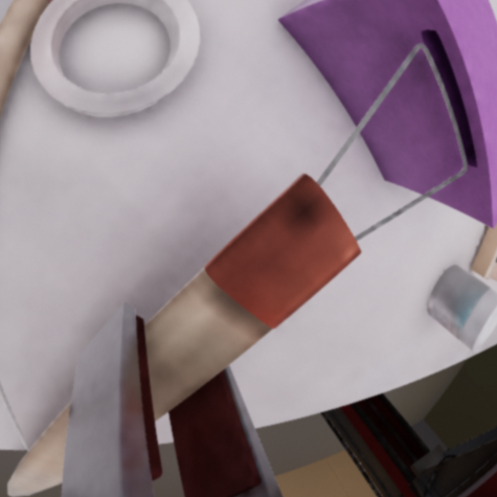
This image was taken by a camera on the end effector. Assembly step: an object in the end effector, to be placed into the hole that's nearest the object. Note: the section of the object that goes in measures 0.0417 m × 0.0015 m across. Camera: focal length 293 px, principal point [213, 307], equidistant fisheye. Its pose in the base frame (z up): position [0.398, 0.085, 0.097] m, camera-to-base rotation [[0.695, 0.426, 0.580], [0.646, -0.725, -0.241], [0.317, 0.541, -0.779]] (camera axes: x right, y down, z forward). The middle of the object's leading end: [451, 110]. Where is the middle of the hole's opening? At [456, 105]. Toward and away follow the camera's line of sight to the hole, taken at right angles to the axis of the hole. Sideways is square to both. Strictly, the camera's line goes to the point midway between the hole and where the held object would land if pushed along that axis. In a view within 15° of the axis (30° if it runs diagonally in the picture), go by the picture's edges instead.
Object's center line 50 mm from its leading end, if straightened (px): [351, 237]

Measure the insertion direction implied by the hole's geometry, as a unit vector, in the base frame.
[0.00, 1.00, 0.00]
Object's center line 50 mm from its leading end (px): [332, 221]

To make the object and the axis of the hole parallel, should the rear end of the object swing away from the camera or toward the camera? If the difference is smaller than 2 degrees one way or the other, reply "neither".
Toward

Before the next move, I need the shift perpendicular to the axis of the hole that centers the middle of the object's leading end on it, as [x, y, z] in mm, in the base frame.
[-0.1, 0.0, 0.3]
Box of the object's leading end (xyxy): [423, 41, 467, 168]
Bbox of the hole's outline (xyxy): [417, 29, 478, 168]

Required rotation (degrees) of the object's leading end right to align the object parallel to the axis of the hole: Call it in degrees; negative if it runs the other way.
-7

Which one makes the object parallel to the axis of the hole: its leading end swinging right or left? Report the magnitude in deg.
Left, 7 degrees

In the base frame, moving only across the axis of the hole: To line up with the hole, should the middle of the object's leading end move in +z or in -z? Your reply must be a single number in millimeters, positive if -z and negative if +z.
-0.3

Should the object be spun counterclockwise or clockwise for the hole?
Clockwise
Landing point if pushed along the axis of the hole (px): [455, 105]
